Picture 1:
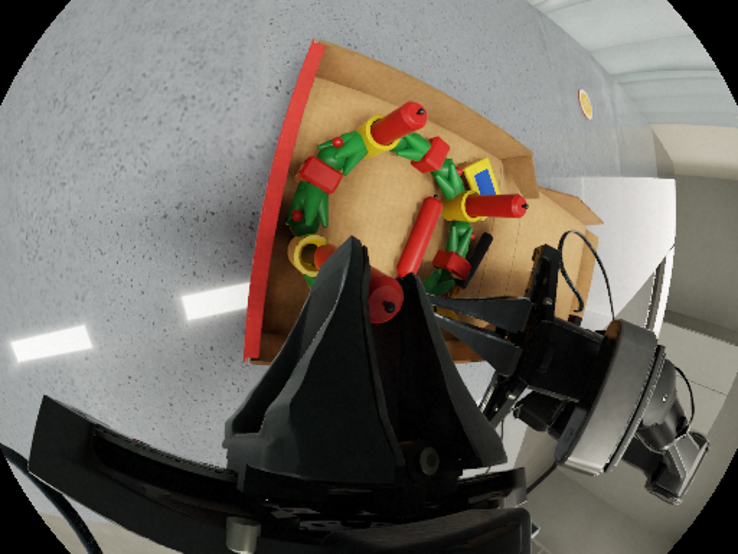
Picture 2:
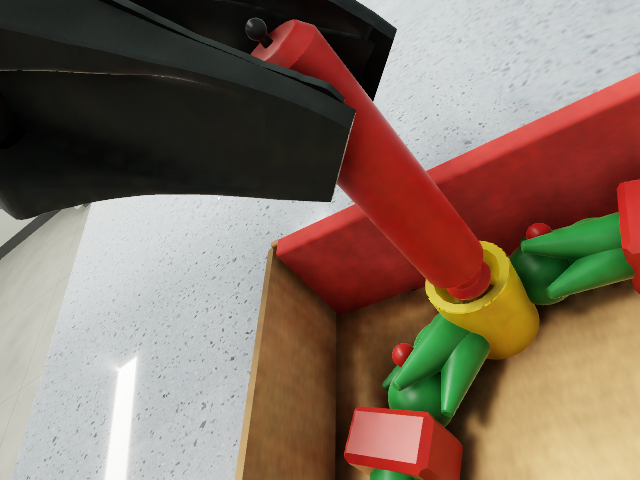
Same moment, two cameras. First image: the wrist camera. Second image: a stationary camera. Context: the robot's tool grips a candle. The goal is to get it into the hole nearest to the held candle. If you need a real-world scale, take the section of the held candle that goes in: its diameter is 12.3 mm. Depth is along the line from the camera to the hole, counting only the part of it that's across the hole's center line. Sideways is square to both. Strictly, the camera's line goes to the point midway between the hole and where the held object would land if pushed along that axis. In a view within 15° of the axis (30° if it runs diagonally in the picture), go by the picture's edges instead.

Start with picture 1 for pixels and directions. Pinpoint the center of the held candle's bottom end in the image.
x=324, y=255
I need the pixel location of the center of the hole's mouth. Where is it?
x=314, y=255
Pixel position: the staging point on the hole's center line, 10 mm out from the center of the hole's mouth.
x=318, y=257
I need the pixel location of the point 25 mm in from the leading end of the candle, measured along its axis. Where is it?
x=336, y=264
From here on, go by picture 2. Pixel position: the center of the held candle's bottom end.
x=470, y=282
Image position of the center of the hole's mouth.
x=465, y=275
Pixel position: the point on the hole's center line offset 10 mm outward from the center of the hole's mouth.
x=451, y=254
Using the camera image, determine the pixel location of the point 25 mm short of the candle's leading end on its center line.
x=423, y=226
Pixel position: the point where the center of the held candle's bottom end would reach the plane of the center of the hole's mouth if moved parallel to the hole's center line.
x=474, y=286
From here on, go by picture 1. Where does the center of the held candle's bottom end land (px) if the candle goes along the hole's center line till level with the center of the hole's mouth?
x=323, y=254
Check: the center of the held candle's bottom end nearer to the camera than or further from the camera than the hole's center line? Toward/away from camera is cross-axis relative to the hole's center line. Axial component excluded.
Further
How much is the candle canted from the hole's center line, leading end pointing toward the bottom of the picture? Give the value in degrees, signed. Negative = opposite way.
-4.4
